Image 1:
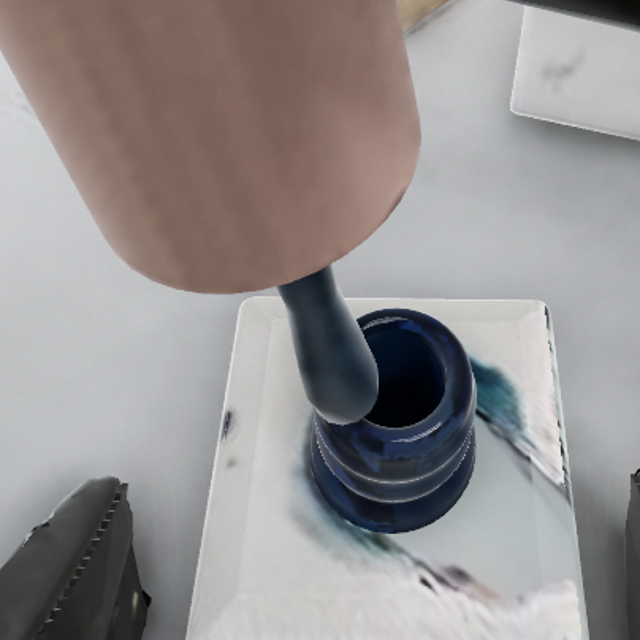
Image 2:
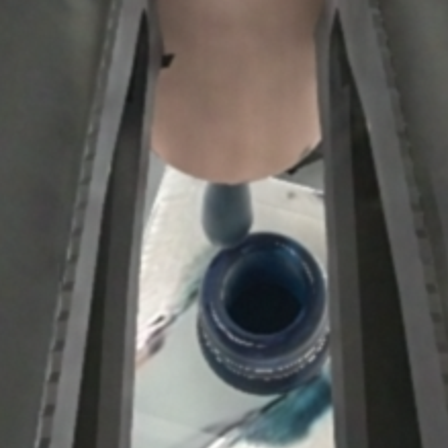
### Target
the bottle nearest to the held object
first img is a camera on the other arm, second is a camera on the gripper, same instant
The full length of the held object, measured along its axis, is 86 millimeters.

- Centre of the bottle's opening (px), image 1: (395, 371)
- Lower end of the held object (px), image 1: (348, 399)
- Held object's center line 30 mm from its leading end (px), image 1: (233, 79)
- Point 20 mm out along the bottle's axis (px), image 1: (401, 208)
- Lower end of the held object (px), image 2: (226, 230)
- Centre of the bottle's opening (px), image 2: (263, 290)
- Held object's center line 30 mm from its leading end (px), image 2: (232, 56)
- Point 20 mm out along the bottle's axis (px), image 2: (257, 226)
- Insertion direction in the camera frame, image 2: [0.01, 0.49, 0.87]
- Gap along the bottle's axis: 4.7 mm
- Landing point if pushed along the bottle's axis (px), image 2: (228, 245)
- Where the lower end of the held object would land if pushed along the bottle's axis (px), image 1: (349, 430)
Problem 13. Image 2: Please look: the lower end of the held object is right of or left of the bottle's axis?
Left
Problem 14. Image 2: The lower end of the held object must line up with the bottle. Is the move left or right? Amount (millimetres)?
Right, 3.2 mm
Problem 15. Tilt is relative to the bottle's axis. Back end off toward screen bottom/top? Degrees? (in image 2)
Toward screen top, 7.9°
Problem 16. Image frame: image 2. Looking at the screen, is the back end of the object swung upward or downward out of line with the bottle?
upward
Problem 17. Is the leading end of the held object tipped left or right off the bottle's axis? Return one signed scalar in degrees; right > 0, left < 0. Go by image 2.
-3.4
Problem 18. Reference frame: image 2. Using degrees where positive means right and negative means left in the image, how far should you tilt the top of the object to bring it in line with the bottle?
-3.4°
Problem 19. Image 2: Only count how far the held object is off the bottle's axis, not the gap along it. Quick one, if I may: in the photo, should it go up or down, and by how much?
Down, 4.2 mm
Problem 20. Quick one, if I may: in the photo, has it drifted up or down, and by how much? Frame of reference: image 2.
Up, 4.2 mm
